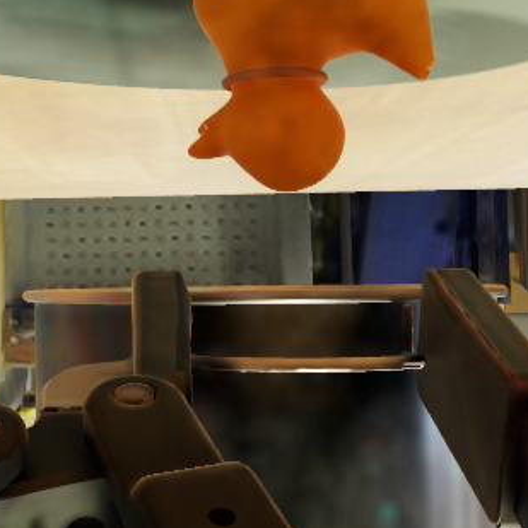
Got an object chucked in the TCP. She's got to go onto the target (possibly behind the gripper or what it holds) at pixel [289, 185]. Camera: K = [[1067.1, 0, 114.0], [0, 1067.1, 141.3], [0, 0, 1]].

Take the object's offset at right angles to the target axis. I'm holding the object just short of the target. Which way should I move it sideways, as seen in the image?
Right.

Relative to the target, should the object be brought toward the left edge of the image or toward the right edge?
It should be brought toward the right edge.

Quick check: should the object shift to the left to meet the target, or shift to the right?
It should shift to the right.
